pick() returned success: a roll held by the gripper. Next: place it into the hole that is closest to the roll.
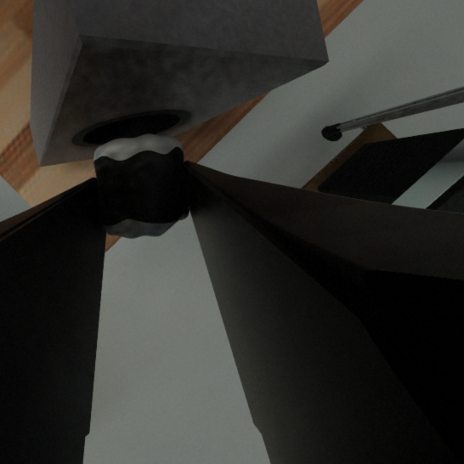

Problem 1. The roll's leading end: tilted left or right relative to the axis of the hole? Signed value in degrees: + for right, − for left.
6

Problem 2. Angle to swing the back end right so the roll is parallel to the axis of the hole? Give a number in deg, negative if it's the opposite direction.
6

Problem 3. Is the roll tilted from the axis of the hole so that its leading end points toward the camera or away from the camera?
Away

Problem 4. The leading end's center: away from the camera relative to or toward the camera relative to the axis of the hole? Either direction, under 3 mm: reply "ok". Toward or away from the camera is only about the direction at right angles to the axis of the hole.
ok

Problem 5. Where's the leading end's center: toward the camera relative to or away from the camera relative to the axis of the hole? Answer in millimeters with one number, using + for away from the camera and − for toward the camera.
-0.8
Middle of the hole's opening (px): (131, 131)
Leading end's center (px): (136, 144)
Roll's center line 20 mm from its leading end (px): (142, 195)
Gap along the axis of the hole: 5.3 mm
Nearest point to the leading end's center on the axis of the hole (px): (134, 144)
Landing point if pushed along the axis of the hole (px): (133, 130)
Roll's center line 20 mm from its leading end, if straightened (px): (147, 194)
